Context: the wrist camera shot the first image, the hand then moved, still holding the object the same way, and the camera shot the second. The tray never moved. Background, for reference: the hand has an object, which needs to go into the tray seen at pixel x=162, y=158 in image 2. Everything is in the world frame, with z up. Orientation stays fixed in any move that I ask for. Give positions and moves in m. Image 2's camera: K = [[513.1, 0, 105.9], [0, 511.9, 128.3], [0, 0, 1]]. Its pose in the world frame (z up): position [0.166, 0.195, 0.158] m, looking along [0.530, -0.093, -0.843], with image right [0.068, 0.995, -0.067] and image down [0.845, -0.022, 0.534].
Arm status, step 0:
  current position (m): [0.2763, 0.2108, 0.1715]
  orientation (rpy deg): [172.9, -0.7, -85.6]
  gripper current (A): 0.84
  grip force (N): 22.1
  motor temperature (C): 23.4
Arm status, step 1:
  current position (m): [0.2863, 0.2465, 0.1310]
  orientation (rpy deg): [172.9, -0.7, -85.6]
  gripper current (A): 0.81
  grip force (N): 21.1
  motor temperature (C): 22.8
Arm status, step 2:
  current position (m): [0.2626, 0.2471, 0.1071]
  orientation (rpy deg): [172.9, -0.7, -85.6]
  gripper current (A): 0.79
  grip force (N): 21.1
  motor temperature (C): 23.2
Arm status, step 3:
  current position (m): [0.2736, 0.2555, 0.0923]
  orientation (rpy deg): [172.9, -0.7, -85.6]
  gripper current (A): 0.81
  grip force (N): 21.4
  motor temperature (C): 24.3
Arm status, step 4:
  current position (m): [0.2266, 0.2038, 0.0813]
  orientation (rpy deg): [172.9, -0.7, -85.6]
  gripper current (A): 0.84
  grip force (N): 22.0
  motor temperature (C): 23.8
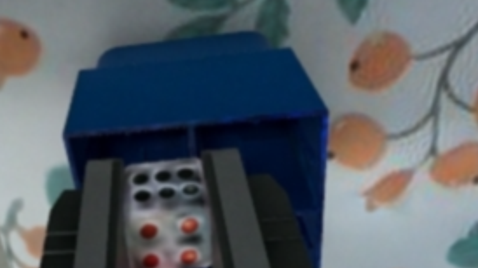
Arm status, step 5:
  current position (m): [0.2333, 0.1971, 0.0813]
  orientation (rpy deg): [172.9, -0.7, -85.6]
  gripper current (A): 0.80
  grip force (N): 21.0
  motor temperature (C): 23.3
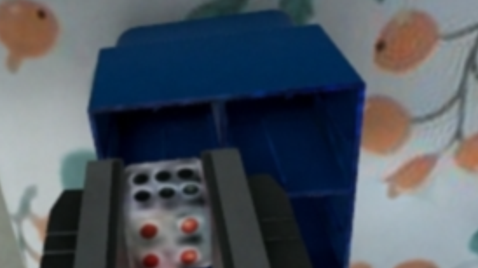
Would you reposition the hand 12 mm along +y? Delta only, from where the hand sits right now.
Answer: [0.0000, 0.0120, 0.0000]
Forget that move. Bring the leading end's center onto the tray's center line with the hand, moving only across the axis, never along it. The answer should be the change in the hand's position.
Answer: [0.0045, -0.0001, 0.0000]
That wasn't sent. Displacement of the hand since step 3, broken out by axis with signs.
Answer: [-0.0403, -0.0584, -0.0110]
